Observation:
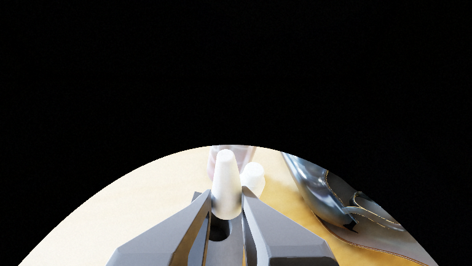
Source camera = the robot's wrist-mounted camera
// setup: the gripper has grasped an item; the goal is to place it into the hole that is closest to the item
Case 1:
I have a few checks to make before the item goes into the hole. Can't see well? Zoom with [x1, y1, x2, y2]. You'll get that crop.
[150, 116, 300, 266]
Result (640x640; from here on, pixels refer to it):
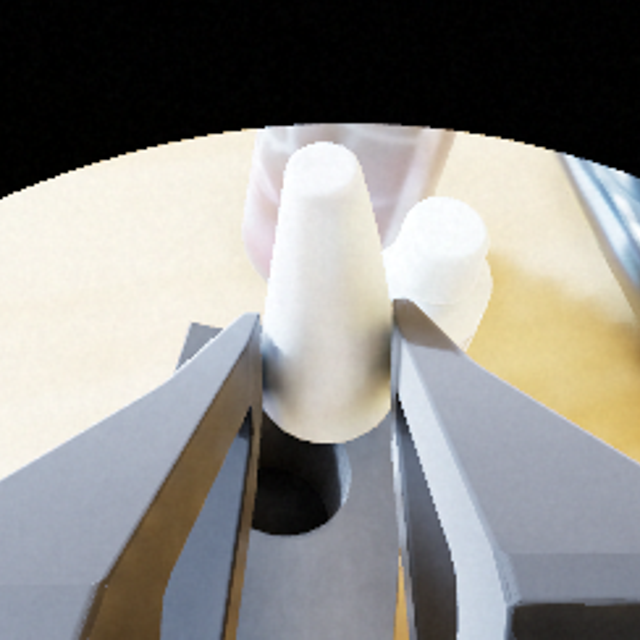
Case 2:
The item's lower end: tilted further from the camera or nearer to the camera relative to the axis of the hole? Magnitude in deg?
8° further
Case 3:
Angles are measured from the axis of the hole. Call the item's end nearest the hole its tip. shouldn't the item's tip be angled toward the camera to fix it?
yes
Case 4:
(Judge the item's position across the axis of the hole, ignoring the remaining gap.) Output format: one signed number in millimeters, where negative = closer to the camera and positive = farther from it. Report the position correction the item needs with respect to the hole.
-5.5
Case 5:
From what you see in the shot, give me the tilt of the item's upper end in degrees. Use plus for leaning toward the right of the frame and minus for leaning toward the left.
-8°
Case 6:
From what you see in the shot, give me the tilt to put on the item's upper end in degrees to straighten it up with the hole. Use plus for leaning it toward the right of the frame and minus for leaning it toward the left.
8°
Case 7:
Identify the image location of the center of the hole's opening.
(283, 468)
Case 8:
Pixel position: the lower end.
(327, 378)
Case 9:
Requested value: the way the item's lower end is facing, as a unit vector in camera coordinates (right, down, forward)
[-0.02, 0.70, 0.71]
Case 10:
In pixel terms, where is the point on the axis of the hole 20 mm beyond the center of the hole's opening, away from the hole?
(300, 411)
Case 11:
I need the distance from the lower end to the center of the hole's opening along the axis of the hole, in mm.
22.7
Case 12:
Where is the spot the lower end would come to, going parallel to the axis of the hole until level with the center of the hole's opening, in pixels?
(307, 444)
